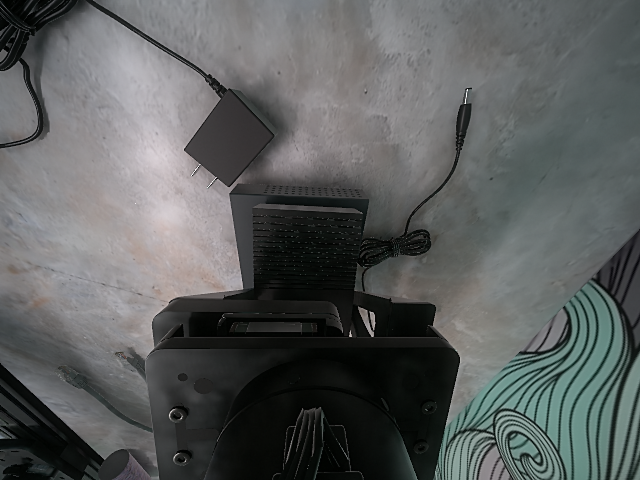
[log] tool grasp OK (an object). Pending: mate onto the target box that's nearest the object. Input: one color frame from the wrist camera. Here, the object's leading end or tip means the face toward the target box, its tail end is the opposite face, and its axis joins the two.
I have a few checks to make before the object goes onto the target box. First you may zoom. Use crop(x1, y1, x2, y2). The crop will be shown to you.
crop(180, 150, 460, 430)
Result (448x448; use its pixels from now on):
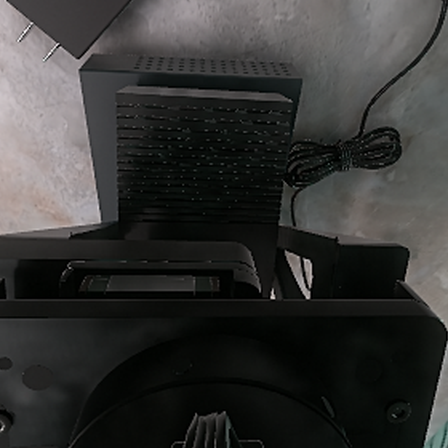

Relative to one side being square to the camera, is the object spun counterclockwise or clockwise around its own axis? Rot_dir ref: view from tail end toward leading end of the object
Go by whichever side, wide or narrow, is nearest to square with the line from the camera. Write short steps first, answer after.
Across its leading end, its midline runs from [129, 229] to [264, 232]
Square to the camera, that would run from [129, 233] to [264, 228]
So it's rolled about 3° clockwise
Answer: clockwise

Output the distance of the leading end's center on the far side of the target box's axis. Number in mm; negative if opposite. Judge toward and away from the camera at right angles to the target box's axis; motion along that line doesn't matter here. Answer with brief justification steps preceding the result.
Leading end at [197, 231], target box at [190, 209]
Gap along the axis ≈ 22.5 mm
Pushed straight on, it lands at [198, 201]
Its miss has a component of 8.3 px closer to the camera
Scale that way ≈ 1.37 px/mm
Offset = 8.3 / 1.37 = 6.1 mm
Answer: -6.1

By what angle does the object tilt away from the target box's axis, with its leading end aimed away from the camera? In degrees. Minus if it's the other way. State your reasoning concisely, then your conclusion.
If it were straight, the object would be seen about 45° from end-on
It's seen about 29° from end-on
Its tail end leans 45 - 29 = 16° closer to the camera, so its leading end points farther from the camera
Answer: 16

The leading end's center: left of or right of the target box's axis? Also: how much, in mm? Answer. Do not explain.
4.1 mm right

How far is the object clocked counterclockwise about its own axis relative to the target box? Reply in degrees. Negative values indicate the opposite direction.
-1
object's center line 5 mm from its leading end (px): [198, 236]
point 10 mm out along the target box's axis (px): [190, 222]
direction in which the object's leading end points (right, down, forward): [-0.08, -0.26, 0.96]
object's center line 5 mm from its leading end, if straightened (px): [197, 238]
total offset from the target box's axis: 7.3 mm
